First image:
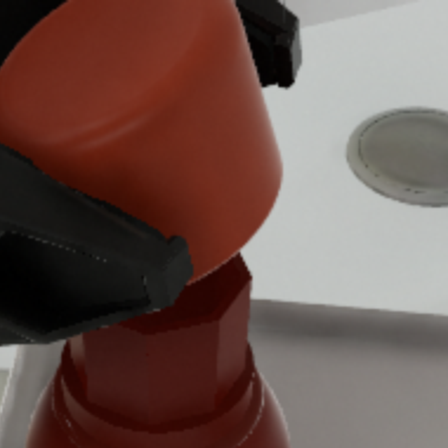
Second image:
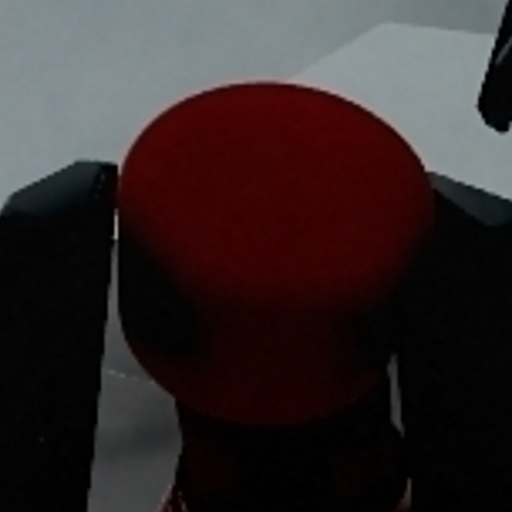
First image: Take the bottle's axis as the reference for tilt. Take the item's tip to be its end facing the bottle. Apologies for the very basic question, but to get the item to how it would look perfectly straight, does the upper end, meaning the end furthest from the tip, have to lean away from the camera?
Yes

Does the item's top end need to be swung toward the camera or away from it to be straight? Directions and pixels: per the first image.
The top end needs to be swung away from the camera.

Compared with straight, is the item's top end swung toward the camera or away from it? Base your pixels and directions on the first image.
The top end is swung toward the camera.

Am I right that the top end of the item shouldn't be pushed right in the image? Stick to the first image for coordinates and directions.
No

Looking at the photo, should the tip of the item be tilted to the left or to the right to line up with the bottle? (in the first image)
To the left.

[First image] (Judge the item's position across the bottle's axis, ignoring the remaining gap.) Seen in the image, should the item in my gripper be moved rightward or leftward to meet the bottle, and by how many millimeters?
Leftward, 1.2 mm

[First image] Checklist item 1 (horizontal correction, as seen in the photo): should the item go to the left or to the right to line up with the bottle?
Left

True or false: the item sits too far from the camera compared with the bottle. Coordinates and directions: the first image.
True

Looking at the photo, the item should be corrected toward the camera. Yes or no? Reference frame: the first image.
Yes
